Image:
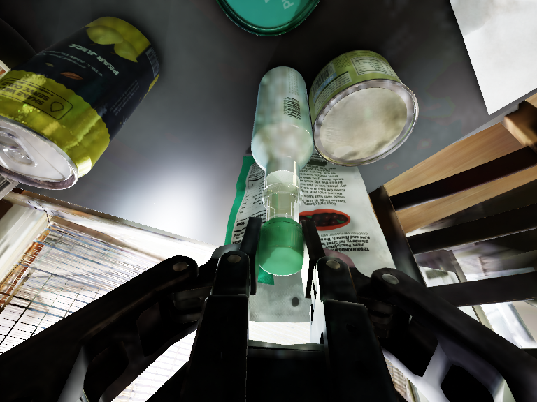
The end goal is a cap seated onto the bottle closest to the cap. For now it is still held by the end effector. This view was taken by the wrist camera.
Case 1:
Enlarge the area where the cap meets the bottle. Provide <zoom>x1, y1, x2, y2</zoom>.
<zoom>230, 200, 340, 310</zoom>
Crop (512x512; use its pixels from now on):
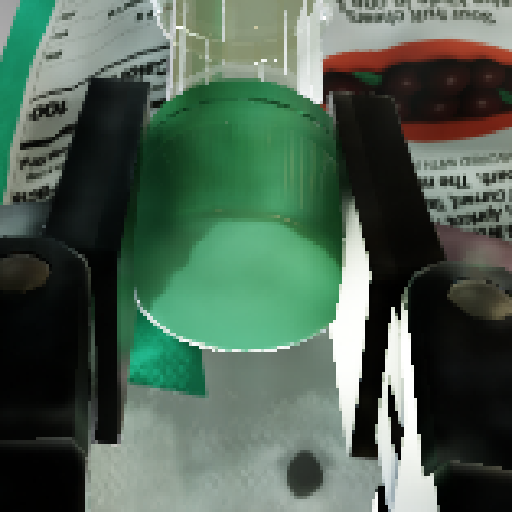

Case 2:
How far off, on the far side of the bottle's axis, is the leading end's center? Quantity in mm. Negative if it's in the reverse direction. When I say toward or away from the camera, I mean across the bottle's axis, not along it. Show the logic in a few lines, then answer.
Leading end at (242, 154), bottle at (243, 106)
Gap along the axis ≈ 7.7 mm
Pushed straight on, it lands at (242, 100)
Its miss has a component of 6.8 px toward the camera
Scale that way ≈ 4.23 px/mm
Offset = 6.8 / 4.23 = 1.6 mm
Answer: -1.6

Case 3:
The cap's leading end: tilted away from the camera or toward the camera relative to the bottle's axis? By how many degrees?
Away, 16 degrees
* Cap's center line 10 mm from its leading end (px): (240, 217)
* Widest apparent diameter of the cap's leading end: 203 px
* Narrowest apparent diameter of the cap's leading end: 145 px
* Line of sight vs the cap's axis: 45 degrees
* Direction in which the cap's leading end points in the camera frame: [0.07, -0.60, 0.80]
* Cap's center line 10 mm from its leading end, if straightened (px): (242, 231)
